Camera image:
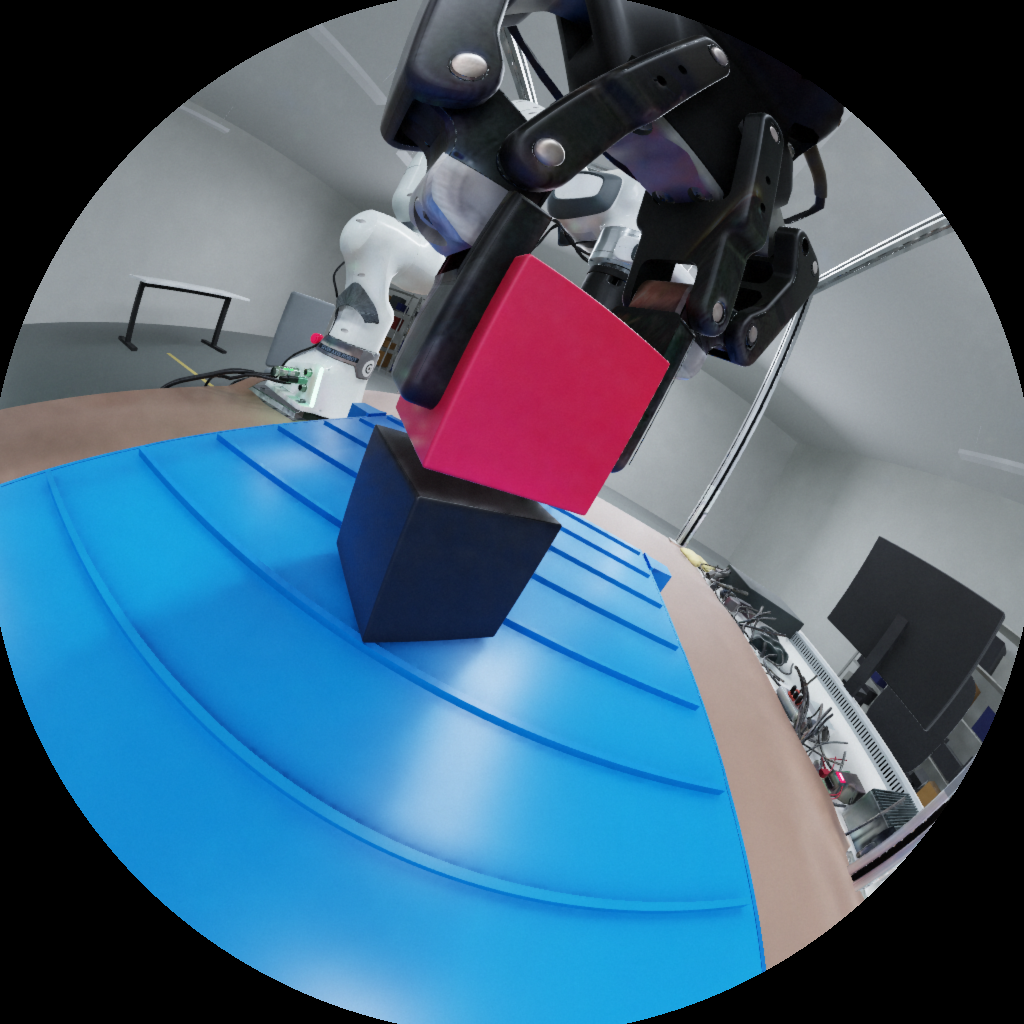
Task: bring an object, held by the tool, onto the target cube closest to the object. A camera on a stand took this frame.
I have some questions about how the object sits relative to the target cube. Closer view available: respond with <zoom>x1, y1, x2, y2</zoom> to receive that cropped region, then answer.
<zoom>330, 210, 700, 580</zoom>
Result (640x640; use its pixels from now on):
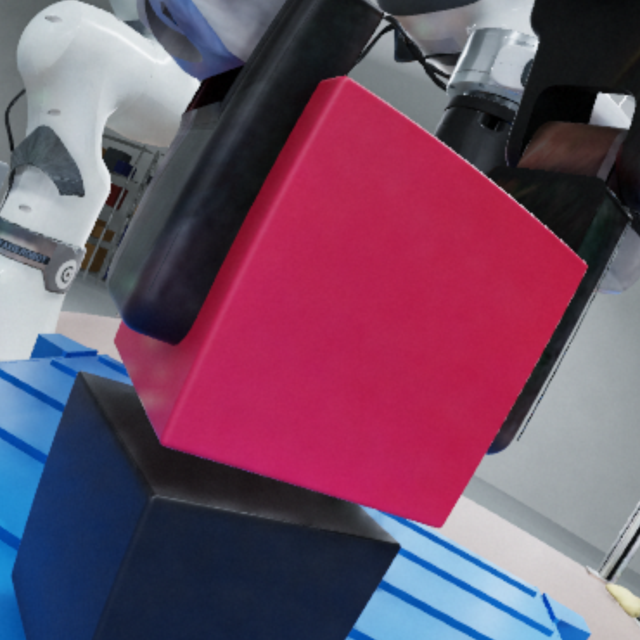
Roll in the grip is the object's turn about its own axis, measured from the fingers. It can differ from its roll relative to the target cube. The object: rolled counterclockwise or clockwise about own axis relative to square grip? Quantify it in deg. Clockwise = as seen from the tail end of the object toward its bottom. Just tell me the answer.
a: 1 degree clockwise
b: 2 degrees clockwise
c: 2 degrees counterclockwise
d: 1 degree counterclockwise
b
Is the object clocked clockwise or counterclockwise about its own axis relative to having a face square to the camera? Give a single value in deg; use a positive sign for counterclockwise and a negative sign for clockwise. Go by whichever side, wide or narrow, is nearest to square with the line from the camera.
28
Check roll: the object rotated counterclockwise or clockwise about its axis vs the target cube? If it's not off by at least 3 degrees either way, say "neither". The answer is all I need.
Clockwise
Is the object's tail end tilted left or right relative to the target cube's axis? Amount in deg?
0 degrees
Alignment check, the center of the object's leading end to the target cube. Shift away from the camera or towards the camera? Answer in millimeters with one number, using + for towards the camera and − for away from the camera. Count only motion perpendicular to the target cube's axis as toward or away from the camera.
-2.2
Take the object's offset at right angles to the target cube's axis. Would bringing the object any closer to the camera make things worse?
Yes
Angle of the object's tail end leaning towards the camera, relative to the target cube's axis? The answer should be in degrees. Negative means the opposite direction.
0
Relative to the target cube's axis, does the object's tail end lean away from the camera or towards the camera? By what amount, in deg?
0 degrees
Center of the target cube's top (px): [232, 451]
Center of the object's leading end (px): [263, 427]
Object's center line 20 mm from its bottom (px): [337, 279]
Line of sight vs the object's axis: 77 degrees
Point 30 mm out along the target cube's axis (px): [340, 237]
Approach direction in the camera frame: [-0.45, 0.84, 0.31]
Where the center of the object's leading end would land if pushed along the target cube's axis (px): [245, 463]
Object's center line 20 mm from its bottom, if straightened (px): [338, 279]
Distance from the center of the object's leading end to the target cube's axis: 3.1 mm
